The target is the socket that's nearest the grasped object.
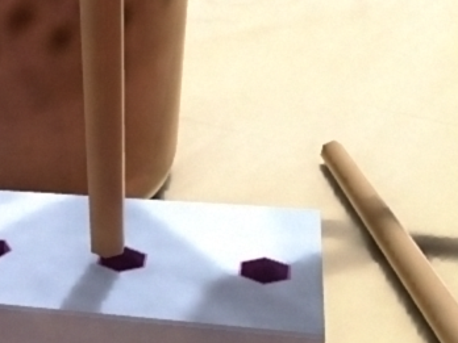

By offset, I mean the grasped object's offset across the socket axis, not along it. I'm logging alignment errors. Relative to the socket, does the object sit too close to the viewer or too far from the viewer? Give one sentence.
It sits too close to the viewer.
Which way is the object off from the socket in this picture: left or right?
left
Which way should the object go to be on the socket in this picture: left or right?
right
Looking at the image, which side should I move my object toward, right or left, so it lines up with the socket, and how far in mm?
Right, 2 mm
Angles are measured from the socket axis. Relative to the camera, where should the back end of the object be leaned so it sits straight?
Away from the camera
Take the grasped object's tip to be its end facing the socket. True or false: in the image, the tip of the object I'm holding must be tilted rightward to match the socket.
False
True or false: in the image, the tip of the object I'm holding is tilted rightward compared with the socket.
True
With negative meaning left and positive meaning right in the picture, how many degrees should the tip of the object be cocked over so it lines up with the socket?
-3°
